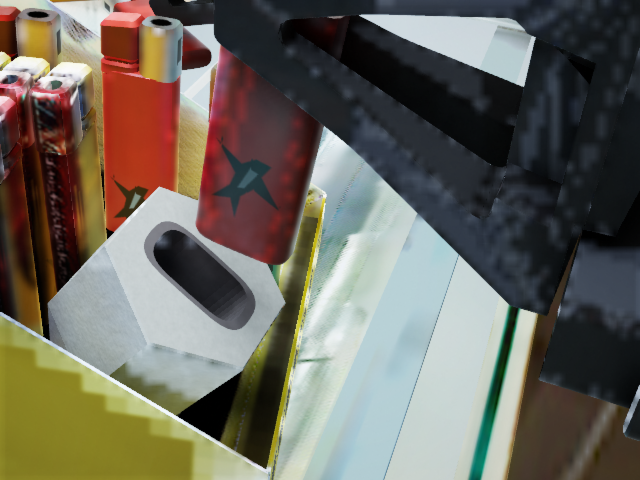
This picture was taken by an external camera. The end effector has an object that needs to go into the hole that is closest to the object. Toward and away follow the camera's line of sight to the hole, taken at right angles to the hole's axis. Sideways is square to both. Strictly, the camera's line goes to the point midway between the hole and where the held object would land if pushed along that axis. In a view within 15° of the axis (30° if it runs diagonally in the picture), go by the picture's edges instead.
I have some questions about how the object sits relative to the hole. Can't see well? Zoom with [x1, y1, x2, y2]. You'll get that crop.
[100, 30, 450, 380]
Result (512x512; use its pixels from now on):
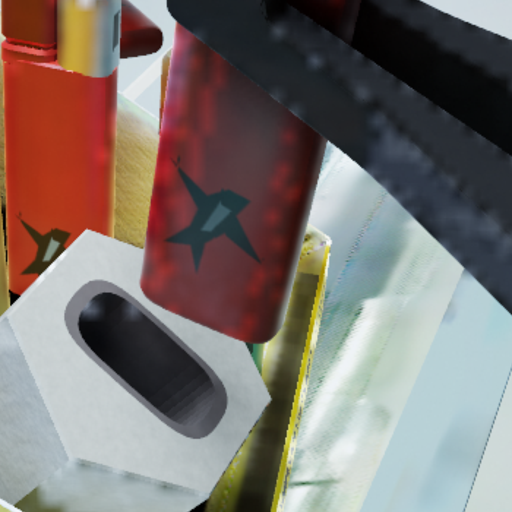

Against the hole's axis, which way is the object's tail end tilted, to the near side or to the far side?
Near side

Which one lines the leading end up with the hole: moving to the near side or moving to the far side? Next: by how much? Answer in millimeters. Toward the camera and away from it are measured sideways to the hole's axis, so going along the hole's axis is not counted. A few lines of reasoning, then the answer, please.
Leading end at (210, 309), hole at (148, 358)
Gap along the axis ≈ 15.3 mm
Pushed straight in, it lands at (160, 351)
Its miss has a component of 13.9 px to the far side
Scale that way ≈ 4.65 px/mm
Offset = 13.9 / 4.65 = 3.0 mm
Final answer: 3.0 mm to the near side

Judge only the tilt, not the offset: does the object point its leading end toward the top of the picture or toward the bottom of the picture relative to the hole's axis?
Down
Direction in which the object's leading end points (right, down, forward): [-0.19, 0.72, 0.67]
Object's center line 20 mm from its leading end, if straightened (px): (283, 247)
